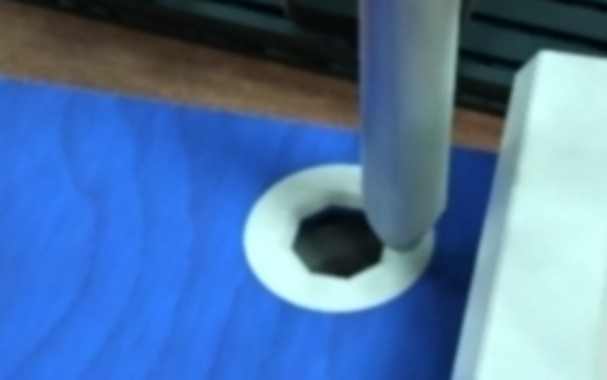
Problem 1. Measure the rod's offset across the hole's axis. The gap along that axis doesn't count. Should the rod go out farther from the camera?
Yes
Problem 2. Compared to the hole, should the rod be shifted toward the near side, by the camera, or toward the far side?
Toward the far side, 2.4 mm.
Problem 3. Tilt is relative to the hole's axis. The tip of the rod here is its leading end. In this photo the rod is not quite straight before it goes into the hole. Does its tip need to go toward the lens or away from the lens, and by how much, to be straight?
Away from the lens, 2.2°
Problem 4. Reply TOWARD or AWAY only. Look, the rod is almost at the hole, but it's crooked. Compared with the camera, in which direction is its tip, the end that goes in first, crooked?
TOWARD
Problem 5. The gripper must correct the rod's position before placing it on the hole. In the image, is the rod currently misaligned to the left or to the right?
To the right
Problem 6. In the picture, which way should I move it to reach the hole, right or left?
left
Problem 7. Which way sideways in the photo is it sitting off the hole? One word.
right
